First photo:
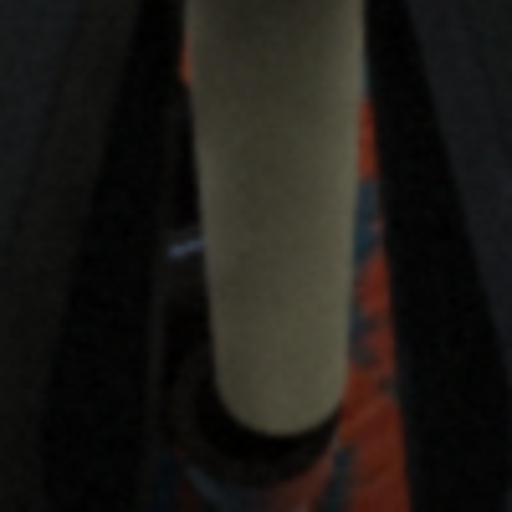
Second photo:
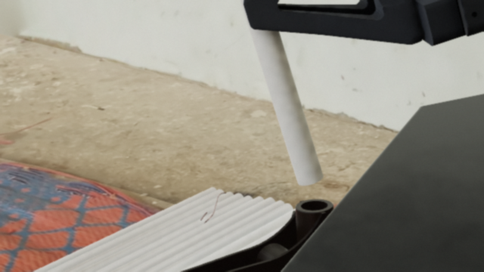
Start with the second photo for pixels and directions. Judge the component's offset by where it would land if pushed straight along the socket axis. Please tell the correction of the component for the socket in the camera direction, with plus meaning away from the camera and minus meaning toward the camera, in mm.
-3.0 mm
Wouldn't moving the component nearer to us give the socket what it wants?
Yes
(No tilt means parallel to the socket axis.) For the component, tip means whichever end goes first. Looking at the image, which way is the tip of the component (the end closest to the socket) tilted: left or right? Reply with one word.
right
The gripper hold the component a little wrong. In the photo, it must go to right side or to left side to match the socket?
Right side
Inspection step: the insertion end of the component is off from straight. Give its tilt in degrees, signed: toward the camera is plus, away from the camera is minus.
-2°
